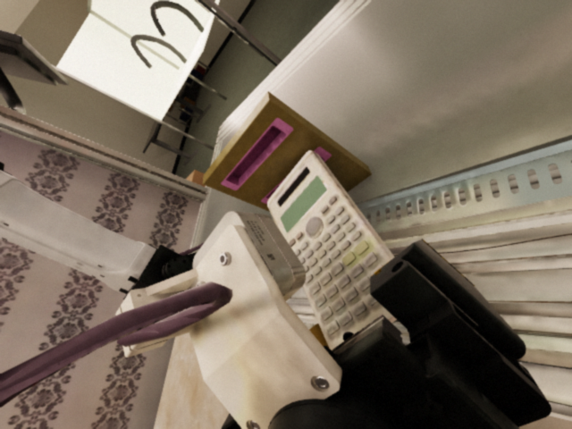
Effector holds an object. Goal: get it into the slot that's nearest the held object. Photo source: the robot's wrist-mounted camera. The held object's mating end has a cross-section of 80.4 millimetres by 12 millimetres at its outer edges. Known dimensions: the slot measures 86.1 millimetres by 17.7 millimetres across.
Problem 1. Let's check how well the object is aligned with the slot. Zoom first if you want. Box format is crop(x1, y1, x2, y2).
crop(140, 89, 480, 429)
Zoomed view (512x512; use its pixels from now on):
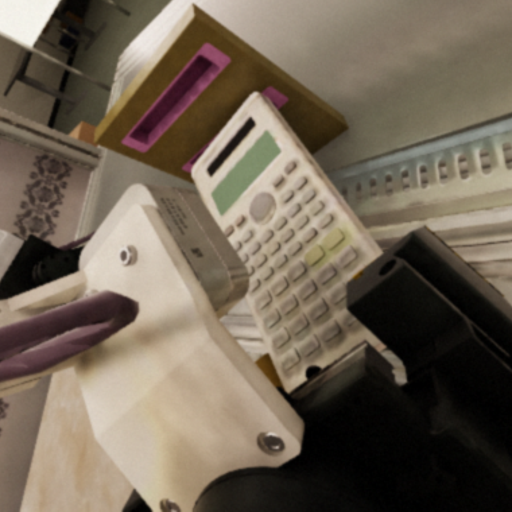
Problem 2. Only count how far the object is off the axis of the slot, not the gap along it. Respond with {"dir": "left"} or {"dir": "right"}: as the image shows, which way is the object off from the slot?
{"dir": "left"}
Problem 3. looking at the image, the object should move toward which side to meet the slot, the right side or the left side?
the right side
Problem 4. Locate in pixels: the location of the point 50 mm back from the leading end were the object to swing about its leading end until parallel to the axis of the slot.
(235, 187)
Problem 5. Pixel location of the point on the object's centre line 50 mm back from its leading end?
(251, 179)
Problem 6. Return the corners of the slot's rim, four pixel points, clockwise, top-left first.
(188, 163), (262, 95), (279, 106), (205, 170)
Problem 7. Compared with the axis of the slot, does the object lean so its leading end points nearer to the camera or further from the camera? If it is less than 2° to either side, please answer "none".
Further
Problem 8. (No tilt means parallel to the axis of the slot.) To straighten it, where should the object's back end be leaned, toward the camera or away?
It should be leaned away from the camera.
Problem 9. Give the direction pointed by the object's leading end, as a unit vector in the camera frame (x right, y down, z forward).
[-0.33, -0.68, 0.65]
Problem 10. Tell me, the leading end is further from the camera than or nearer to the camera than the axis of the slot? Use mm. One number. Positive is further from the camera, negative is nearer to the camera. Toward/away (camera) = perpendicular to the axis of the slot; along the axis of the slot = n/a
-13.9
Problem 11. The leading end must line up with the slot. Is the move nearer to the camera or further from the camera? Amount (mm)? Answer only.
Further, 13.9 mm
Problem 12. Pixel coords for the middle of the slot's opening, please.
(231, 136)
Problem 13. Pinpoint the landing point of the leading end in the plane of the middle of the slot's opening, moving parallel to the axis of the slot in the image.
(224, 124)
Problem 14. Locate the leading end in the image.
(225, 134)
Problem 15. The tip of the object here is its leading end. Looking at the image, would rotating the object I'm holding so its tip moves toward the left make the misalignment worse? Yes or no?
Yes
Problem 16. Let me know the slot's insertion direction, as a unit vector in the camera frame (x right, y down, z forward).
[-0.12, -0.79, 0.60]
